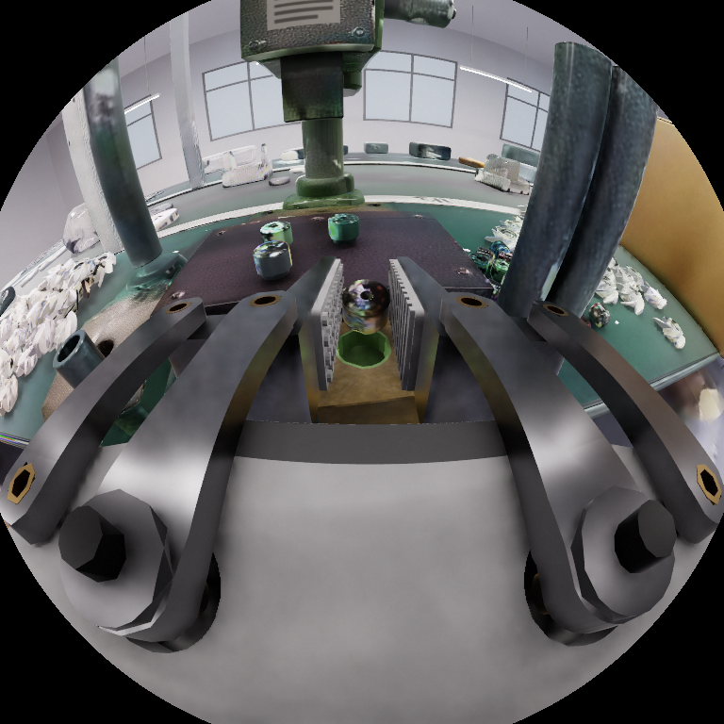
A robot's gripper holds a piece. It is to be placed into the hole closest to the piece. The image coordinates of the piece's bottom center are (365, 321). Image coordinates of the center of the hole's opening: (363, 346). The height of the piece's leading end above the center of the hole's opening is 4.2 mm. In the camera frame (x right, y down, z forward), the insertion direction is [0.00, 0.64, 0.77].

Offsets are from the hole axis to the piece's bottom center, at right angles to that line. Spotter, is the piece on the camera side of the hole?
No
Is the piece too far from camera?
Yes
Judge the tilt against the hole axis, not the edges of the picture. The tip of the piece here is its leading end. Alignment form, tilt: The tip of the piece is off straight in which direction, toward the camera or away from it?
The tip is off straight by 12° away from the camera.
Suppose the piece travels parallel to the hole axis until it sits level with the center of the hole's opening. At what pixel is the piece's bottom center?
(365, 329)
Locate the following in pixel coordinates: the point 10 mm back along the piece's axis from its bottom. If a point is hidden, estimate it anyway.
(366, 306)
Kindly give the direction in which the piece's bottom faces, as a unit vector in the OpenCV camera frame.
[0.00, 0.47, 0.88]
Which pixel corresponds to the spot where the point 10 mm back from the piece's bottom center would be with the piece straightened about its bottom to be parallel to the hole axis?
(366, 303)
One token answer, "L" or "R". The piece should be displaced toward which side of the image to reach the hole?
L
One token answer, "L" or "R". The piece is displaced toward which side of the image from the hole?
R
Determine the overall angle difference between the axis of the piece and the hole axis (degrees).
12
